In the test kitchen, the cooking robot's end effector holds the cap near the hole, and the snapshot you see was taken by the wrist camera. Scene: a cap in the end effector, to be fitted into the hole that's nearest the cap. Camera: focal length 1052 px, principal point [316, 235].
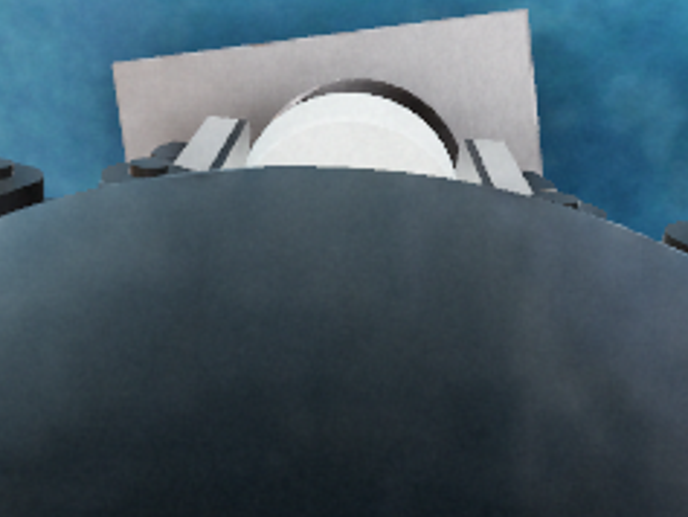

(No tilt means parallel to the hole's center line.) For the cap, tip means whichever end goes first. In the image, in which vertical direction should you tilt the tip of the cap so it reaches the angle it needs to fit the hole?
Down
